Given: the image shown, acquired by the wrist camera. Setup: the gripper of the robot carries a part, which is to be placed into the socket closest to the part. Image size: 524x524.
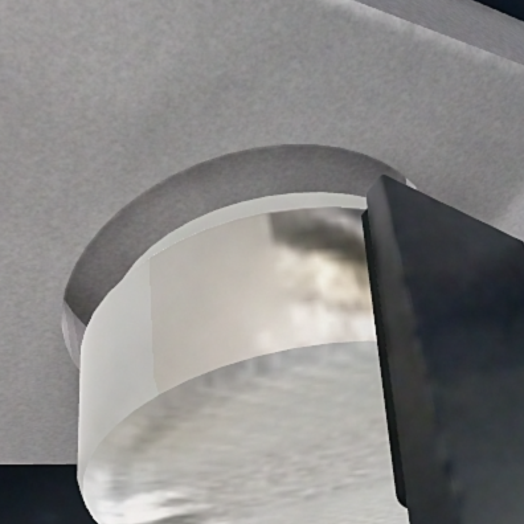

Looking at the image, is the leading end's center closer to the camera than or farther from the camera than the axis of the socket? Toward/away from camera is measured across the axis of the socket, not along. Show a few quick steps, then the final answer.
Leading end at (292, 321), socket at (262, 301)
Gap along the axis ≈ 11.3 mm
Pushed straight in, it lands at (275, 277)
Its miss has a component of 18.2 px closer to the camera
Scale that way ≈ 3.53 px/mm
Offset = 18.2 / 3.53 = 5.2 mm
=> closer
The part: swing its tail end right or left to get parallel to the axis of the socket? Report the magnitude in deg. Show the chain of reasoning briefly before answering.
Leading end at (292, 321)
30 mm back along its center line: (318, 475)
If it were straight, that would be at (348, 464)
The difference has a component of 32.9 px left
At about 6.57 px/mm, that's 32.9 / 6.57 = 5.0 mm
Its tail end leans asin(5.0 / 30) = 10° that way, so its leading end points right
=> right, 10°
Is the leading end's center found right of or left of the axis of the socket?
right
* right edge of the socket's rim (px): (438, 235)
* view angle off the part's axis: 53°
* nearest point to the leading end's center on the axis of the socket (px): (278, 345)
